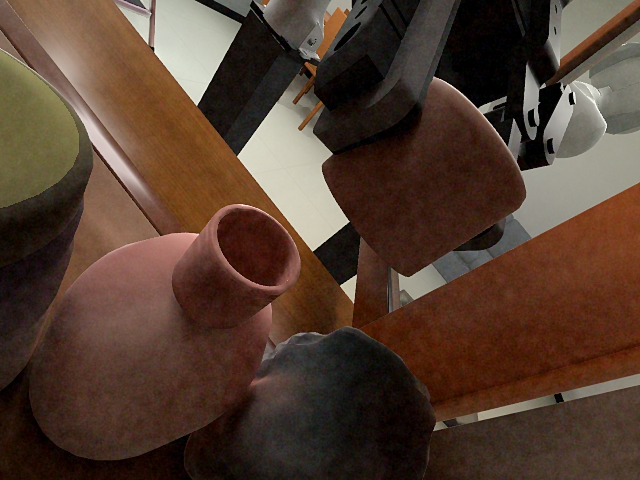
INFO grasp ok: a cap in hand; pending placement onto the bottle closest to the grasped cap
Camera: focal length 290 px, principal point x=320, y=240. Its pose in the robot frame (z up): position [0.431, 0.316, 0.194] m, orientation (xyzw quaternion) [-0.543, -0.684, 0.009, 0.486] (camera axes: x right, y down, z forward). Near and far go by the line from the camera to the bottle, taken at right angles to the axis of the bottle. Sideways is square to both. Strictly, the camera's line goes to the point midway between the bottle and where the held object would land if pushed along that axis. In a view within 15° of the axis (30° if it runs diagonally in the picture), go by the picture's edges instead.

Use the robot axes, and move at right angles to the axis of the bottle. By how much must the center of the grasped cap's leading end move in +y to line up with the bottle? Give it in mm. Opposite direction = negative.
-12.3
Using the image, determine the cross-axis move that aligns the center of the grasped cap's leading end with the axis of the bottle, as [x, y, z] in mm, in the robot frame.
[-5.3, -12.3, 0.0]
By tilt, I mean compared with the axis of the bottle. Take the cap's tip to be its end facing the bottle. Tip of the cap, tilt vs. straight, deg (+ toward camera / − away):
10°
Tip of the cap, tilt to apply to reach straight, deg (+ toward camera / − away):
-10°
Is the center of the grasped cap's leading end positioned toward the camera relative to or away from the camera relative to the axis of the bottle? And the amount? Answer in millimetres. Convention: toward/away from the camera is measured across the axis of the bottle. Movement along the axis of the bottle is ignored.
2.6 mm away
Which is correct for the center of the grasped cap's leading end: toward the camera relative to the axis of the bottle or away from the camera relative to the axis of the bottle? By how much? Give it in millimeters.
2.6 mm away
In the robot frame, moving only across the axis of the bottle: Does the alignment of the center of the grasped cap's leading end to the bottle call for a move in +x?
No
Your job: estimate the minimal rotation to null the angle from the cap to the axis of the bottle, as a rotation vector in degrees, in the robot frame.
[7, 7, 0]
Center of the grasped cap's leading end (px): x=369, y=217
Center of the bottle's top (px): x=259, y=245
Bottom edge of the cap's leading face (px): x=412, y=270
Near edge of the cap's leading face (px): x=360, y=235
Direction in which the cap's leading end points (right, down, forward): [-0.73, 0.57, 0.37]
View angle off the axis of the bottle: 49°
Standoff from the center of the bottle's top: 29.8 mm
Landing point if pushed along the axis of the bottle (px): x=294, y=275
